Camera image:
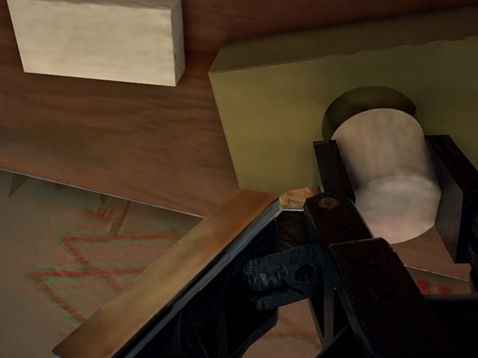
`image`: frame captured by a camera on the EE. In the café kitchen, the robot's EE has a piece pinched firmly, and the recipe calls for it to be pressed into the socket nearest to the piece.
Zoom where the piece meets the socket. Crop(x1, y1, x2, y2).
crop(230, 30, 460, 260)
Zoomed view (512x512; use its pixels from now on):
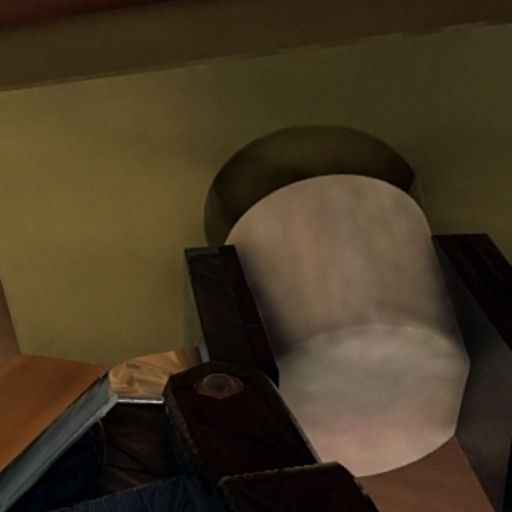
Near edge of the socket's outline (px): (310, 122)
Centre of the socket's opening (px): (311, 220)
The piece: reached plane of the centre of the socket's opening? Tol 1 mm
No
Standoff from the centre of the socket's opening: 10.4 mm
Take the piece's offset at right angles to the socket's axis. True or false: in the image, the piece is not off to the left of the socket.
True
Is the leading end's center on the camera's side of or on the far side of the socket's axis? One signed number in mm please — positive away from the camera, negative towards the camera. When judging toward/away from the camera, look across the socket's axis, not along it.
-0.6
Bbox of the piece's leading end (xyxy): [221, 172, 428, 325]
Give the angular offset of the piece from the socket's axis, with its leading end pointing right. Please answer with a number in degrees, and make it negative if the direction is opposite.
-9
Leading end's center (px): (323, 253)
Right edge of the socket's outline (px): (425, 217)
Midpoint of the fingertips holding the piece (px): (328, 304)
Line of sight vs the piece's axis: 43°
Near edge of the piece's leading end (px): (326, 172)
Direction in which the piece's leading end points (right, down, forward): [0.01, -0.71, 0.71]
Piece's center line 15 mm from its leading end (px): (342, 327)
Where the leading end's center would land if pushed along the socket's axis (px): (322, 216)
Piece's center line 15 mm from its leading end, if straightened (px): (324, 313)
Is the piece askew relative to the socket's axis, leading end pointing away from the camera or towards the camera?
Towards
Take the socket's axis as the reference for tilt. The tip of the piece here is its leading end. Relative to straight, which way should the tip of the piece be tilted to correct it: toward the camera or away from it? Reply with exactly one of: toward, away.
away
